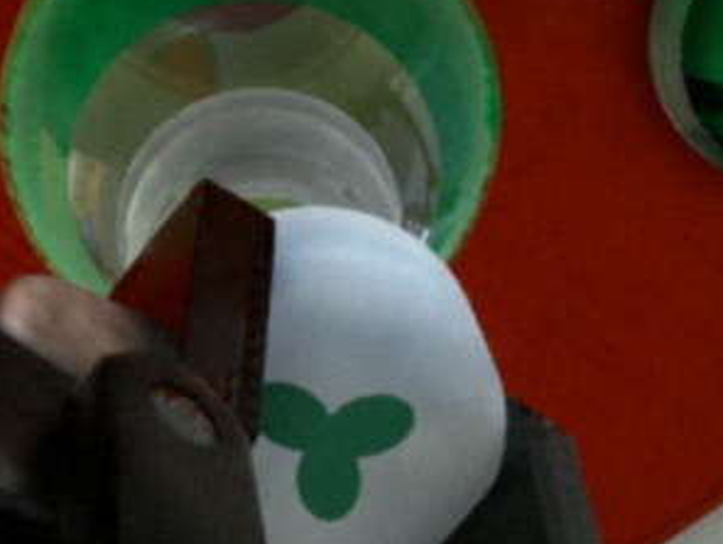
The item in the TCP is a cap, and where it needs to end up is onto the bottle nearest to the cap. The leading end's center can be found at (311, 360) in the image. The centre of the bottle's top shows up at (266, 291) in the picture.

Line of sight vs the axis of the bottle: 24 deg

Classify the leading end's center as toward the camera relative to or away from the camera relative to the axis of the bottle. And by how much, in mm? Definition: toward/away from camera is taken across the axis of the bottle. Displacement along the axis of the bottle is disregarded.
2.1 mm toward

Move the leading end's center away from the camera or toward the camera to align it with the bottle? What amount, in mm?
2.1 mm away
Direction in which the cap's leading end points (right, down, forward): [-0.01, -0.33, 0.95]
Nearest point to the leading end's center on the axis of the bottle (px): (276, 385)
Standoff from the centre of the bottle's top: 21.6 mm
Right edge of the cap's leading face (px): (477, 338)
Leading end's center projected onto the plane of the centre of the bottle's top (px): (297, 269)

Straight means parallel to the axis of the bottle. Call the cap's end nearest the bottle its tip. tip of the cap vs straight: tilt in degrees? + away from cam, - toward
+2°

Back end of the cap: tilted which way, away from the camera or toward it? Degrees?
Toward the camera, 2°
